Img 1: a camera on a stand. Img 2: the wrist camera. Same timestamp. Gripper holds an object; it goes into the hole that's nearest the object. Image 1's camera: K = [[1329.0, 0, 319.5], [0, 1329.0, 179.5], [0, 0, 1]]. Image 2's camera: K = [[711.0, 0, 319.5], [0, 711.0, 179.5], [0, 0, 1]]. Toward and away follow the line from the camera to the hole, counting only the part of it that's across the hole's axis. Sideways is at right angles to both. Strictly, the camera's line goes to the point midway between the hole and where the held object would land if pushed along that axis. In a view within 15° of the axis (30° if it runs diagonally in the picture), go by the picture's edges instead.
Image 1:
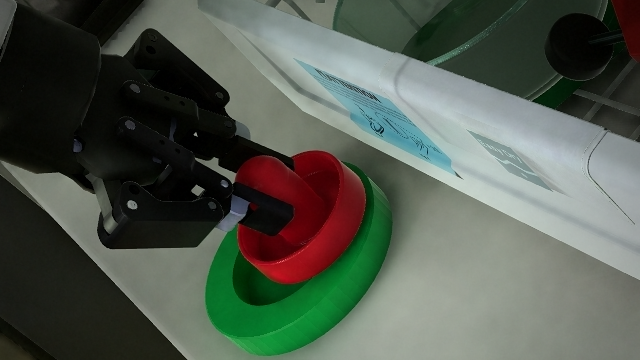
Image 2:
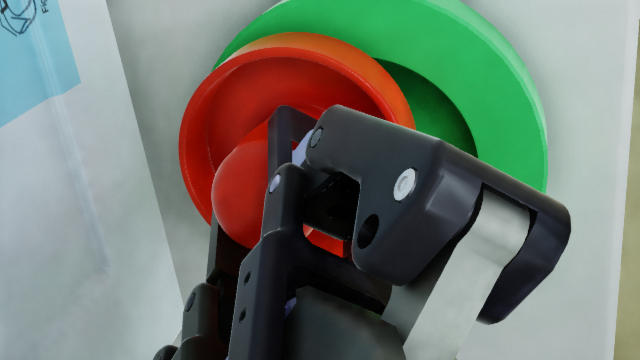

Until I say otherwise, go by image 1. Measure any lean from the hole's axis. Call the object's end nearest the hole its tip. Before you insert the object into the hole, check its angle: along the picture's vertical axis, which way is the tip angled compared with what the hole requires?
Up
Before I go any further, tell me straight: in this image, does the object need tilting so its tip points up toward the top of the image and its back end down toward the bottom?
No
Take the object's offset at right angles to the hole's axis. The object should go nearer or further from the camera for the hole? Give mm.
Further, 9 mm.
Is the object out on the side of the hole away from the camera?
No
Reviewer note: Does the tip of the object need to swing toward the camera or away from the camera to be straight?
The tip needs to swing 3° toward the camera.
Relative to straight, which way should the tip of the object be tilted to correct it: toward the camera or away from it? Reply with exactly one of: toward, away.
toward
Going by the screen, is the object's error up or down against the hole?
The error is up on the screen.
